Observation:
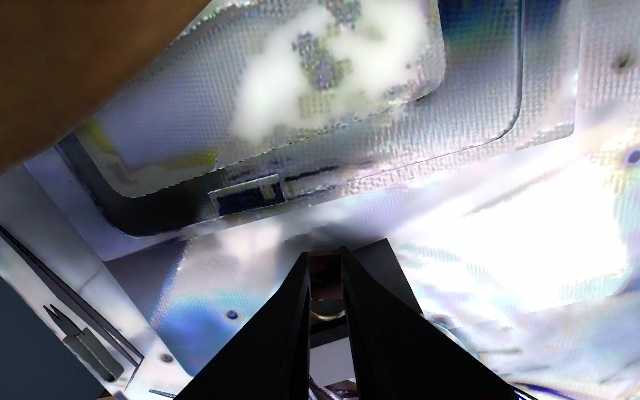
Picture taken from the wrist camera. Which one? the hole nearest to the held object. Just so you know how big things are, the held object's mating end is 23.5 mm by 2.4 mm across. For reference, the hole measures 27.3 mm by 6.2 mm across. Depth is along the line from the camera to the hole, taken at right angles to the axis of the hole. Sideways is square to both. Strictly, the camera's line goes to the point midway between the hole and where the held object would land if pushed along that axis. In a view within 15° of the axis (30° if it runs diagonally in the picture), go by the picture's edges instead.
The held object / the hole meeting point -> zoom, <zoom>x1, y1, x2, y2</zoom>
<zoom>220, 230, 390, 400</zoom>
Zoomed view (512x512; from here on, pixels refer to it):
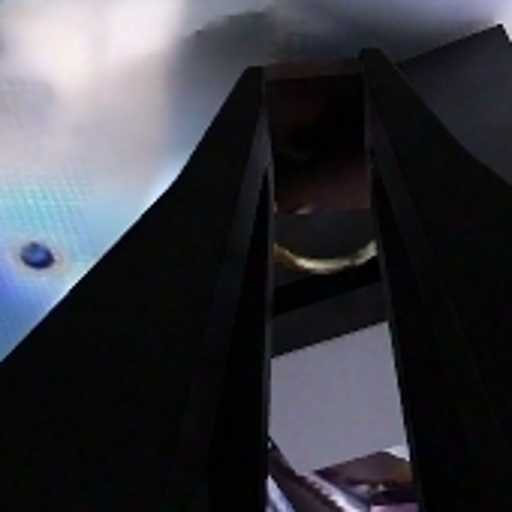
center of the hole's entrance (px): (335, 281)
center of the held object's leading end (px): (328, 271)
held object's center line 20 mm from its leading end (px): (322, 193)
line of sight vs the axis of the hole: 46°
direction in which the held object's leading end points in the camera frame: [0.07, 0.88, 0.47]
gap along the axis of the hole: 3.0 mm
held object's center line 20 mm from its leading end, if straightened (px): (280, 190)
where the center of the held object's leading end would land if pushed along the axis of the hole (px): (335, 282)
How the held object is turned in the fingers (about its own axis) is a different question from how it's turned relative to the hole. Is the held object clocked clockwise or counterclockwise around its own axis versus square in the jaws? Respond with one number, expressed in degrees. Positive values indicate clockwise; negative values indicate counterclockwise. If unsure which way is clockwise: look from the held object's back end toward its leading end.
-1
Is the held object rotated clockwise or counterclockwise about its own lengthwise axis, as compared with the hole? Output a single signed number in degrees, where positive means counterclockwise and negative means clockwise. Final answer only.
1
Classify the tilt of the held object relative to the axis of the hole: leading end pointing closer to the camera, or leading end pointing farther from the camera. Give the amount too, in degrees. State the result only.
15° farther
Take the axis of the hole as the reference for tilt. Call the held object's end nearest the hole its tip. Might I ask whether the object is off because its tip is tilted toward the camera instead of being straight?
No
